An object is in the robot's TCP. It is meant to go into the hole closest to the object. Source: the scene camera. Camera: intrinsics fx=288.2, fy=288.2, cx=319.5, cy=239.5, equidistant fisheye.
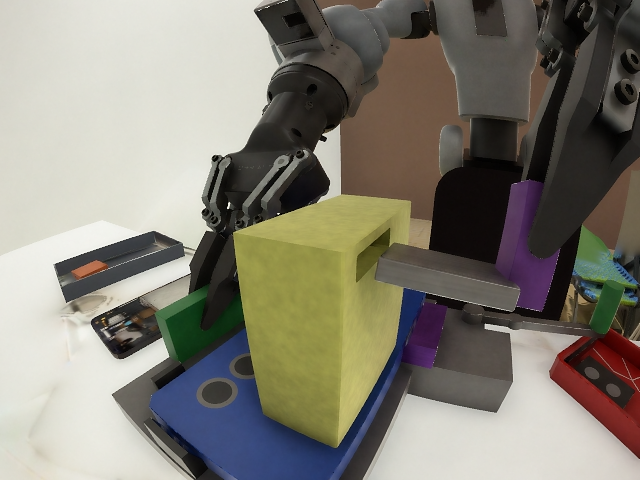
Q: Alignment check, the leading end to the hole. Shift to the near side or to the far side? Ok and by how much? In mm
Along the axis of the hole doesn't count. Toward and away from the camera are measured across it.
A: Far side, 2.1 mm
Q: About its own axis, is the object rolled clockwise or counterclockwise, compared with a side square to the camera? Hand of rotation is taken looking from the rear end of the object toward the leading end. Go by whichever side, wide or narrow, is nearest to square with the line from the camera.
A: Counterclockwise
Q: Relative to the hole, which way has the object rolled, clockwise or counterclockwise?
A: Clockwise
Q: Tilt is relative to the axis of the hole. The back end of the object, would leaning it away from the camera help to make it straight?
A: No
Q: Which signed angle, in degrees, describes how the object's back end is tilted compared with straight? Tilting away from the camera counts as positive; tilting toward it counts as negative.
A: +8°
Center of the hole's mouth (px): (375, 251)
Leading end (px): (384, 258)
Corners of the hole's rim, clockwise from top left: (356, 256), (390, 226), (389, 248), (355, 284)
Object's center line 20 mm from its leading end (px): (456, 274)
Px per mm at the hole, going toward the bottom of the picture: 3.6
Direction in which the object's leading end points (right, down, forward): [-0.92, -0.21, 0.34]
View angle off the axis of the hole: 73 deg
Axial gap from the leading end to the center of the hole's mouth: 3.4 mm
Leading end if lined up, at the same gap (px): (387, 253)
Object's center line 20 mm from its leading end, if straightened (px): (458, 270)
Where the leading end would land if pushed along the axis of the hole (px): (372, 256)
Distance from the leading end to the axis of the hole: 2.5 mm
